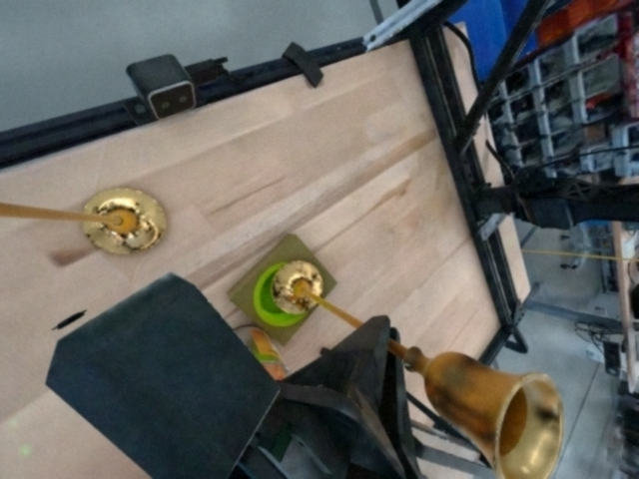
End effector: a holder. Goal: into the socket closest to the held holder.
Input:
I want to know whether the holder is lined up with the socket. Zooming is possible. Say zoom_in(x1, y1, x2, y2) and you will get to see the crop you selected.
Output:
zoom_in(200, 179, 500, 479)
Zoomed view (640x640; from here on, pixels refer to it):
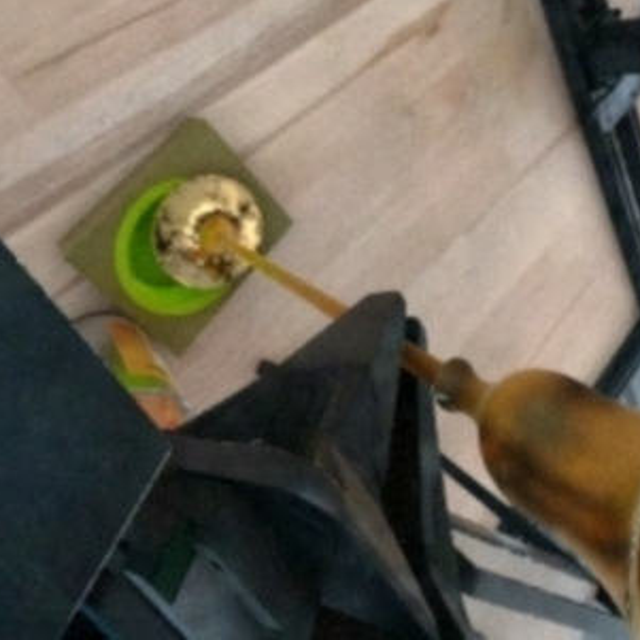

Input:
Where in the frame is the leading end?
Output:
[208, 230]

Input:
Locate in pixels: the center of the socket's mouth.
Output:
[185, 245]

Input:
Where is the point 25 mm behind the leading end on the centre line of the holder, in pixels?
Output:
[220, 238]

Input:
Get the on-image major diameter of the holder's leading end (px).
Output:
115

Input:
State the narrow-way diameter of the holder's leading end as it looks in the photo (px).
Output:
106

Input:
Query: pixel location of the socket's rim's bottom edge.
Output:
[185, 302]

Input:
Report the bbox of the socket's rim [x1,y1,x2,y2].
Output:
[127, 188, 237, 302]

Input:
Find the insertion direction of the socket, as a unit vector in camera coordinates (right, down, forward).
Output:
[-0.46, -0.04, 0.89]

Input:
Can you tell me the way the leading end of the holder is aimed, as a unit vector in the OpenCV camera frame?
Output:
[-0.36, 0.03, 0.93]

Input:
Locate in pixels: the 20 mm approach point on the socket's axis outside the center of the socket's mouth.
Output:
[197, 255]

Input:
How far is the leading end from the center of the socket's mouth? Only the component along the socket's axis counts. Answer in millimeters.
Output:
Can't tell exactly from this far: roughly 0 to 14 mm. A closer look would help.

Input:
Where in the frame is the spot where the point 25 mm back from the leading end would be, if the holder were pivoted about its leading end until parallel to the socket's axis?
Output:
[224, 240]

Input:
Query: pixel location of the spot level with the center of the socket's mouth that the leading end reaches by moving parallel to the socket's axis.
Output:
[205, 228]

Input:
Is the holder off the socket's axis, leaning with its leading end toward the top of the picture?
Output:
no

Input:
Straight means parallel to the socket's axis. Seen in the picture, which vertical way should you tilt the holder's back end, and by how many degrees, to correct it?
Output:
Down, 4°

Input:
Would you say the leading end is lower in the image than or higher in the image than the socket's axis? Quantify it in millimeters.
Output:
8.9 mm higher

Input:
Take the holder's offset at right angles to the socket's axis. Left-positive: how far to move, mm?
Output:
13.0 mm

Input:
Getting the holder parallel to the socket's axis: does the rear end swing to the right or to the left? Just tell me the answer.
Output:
right

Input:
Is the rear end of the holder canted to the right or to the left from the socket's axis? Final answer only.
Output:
left
